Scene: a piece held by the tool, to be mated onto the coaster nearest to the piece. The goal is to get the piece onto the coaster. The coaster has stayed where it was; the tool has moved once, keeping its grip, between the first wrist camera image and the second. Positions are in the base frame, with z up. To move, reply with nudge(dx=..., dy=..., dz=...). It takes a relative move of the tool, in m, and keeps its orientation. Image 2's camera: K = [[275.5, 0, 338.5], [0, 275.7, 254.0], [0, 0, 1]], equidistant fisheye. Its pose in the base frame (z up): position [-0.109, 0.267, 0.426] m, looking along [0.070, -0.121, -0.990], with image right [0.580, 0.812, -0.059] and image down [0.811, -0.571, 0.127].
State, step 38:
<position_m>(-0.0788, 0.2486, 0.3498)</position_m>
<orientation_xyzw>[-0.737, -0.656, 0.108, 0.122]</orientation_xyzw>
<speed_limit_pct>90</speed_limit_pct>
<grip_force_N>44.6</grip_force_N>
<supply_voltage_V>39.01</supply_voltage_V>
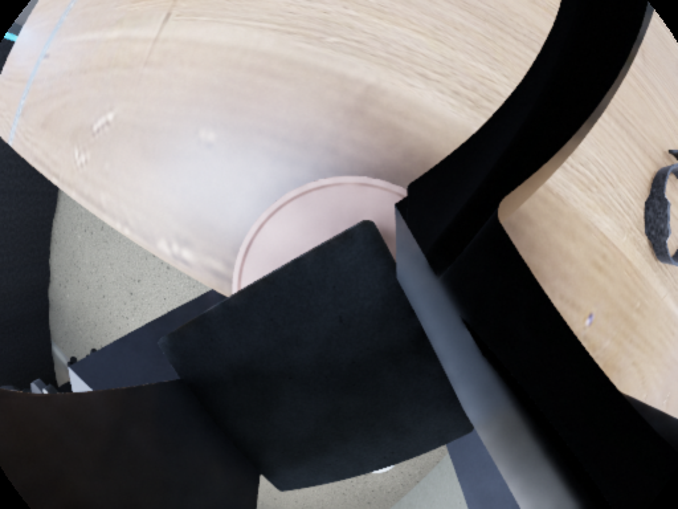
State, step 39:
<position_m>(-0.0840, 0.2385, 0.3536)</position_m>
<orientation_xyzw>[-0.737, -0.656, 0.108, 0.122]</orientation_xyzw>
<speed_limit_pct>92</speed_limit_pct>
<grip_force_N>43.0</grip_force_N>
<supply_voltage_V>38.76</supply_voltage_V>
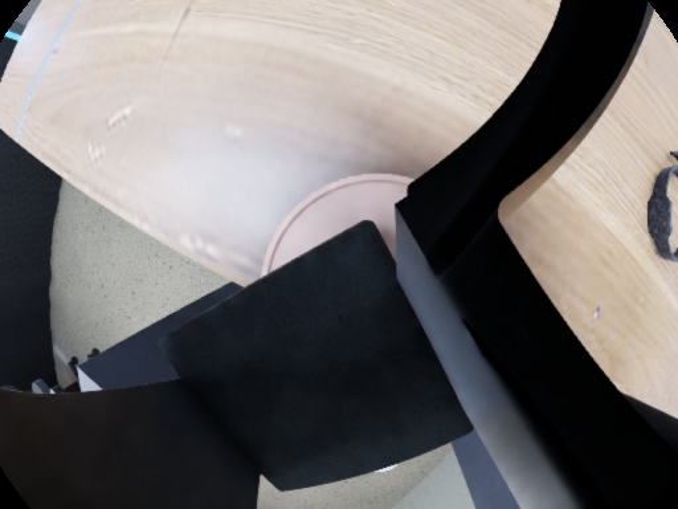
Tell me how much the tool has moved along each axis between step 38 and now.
(-0.0052, -0.0101, 0.0038)
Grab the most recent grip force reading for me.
43.0 N
